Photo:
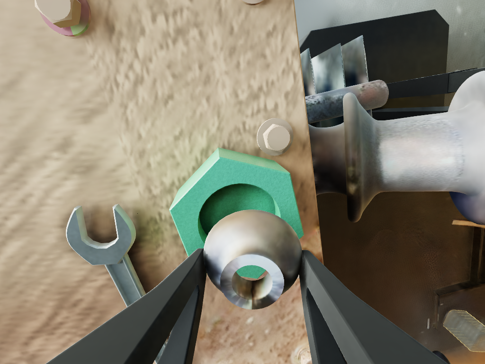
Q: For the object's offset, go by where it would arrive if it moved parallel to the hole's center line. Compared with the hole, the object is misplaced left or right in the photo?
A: Right

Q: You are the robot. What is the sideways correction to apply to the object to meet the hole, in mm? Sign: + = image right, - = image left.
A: -2 mm

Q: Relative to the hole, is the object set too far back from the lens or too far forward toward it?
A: Too far back from the lens, 4 mm.

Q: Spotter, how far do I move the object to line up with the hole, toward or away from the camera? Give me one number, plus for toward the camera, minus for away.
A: +4 mm

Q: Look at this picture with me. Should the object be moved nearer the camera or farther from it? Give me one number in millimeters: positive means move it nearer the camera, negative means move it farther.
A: +4 mm

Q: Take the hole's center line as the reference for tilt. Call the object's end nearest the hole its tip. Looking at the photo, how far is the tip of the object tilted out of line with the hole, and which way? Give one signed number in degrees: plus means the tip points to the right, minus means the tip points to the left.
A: 9°

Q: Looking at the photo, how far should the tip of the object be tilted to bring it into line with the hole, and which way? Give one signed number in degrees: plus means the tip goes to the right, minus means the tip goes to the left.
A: -9°

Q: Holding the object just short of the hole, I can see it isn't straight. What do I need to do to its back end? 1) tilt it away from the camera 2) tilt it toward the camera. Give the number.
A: 1
